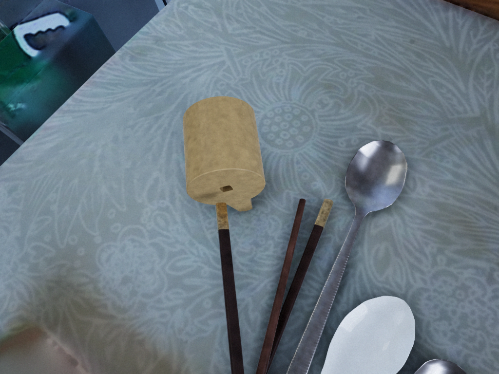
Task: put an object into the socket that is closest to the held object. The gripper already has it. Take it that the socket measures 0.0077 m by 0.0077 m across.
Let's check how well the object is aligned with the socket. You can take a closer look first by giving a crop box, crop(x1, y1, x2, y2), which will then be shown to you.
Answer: crop(170, 160, 270, 260)
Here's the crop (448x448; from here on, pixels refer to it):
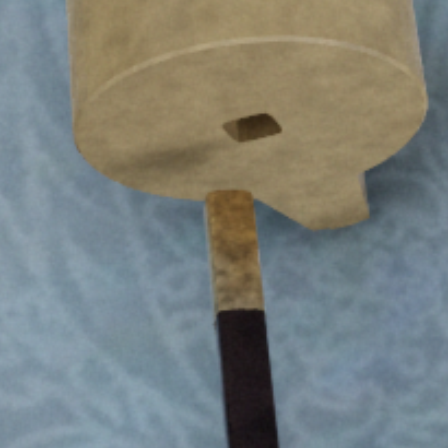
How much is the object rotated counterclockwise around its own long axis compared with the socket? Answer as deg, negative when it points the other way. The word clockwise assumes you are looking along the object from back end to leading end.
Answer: -26
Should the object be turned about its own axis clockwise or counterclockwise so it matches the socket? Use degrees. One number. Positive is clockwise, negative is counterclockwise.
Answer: -26
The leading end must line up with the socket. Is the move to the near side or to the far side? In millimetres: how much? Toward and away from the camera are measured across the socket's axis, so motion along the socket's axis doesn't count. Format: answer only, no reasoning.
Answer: 3 mm to the near side
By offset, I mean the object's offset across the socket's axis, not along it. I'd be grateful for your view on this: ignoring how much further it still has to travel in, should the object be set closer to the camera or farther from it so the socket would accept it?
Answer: closer
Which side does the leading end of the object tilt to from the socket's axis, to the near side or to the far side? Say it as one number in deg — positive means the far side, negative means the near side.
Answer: 15
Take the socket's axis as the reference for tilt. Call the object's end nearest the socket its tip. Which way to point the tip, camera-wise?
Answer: Toward the camera.
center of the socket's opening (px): [252, 128]
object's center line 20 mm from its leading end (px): [238, 311]
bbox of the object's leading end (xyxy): [202, 184, 253, 216]
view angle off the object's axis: 51°
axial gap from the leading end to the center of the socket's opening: 10 mm
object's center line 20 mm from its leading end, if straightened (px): [239, 328]
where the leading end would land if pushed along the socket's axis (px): [222, 140]
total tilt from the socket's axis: 15°
